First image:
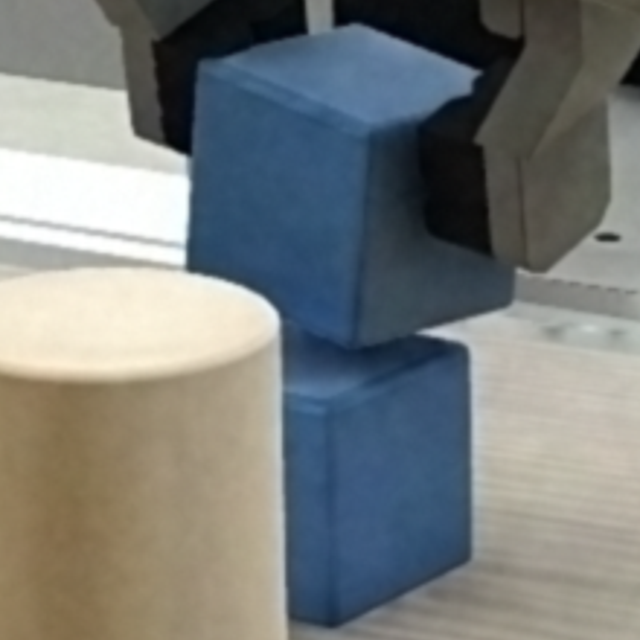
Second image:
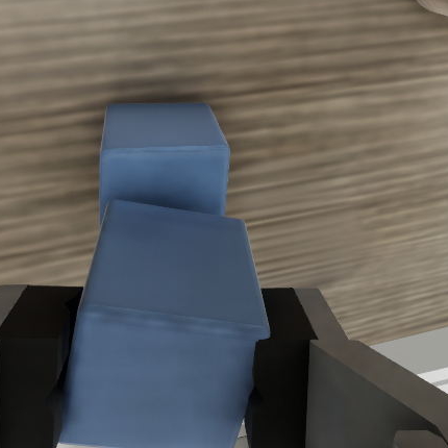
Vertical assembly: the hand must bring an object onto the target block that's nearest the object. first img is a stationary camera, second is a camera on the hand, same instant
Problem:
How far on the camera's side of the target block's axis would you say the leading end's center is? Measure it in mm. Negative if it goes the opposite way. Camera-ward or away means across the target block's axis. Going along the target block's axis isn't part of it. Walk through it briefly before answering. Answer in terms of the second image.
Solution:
The second image: leading end at (165,260), target block at (164,210)
The first image: leading end at (347,293), target block at (303,351)
Let g be the gap along the axis, d the offset away from the second image's camera, and s the offset to the right in the second image
s ≈ -1.0 mm
In the second image it looks 10.2 mm out along the axis: 0.59 g + 0.81 d + 0.01 s = 10.2
In the first image it looks 6.8 mm out along the axis: 0.95 g + 0.27 d + 0.15 s = 6.8
Solving: g = 4.7 mm, d = 9.2 mm
Answer: -9.2

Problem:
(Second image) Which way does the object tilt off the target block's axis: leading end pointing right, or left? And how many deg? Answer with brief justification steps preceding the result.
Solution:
Leading end at (165,260)
20 mm back along its center line: (160,348)
If it were straight, that would be at (174,345)
The difference has a component of 14.9 px left
At about 5.93 px/mm, that's 14.9 / 5.93 = 2.5 mm
Its back end leans asin(2.5 / 20) = 7° that way, so its leading end points right
Answer: Right, 7 degrees

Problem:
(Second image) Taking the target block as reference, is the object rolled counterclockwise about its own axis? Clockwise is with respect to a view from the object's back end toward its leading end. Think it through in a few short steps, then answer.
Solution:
Across its leading end, its midline runs from (97,251) to (231,269)
Matched to the target block, that would run from (97,260) to (233,261)
So it's rolled about 9° clockwise
Answer: No

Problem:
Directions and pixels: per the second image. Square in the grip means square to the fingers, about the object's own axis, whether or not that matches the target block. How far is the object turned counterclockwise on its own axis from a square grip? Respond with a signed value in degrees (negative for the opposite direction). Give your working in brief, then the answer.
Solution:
Across its leading end, its midline runs from (97,251) to (231,269)
Square in the fingers, that would run from (97,259) to (233,261)
So it's rolled about 9° clockwise
Answer: -9
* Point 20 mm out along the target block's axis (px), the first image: (300,188)
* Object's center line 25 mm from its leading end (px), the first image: (368,94)
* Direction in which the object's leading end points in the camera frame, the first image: [-0.09, 0.92, 0.37]
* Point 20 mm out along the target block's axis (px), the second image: (173,280)
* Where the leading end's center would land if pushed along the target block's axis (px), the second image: (164,245)
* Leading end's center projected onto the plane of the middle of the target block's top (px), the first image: (348,330)
